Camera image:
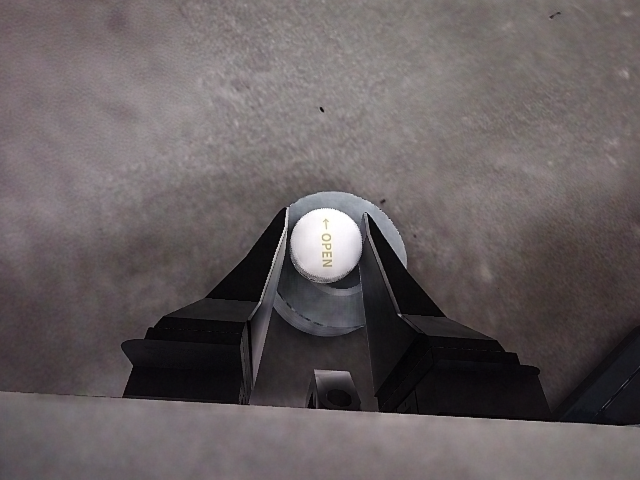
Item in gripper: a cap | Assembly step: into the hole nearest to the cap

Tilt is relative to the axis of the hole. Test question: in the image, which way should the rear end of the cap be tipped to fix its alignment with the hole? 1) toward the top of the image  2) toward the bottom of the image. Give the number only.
1
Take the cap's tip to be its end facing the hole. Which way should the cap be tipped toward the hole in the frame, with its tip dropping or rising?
dropping
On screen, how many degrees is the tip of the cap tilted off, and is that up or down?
7.7°, up
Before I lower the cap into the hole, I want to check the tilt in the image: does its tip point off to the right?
Yes
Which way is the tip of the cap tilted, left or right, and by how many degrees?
Right, 5.0 degrees
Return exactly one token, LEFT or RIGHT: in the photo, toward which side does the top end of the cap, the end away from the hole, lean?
LEFT
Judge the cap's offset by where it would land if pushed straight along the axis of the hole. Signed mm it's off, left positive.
8.8 mm
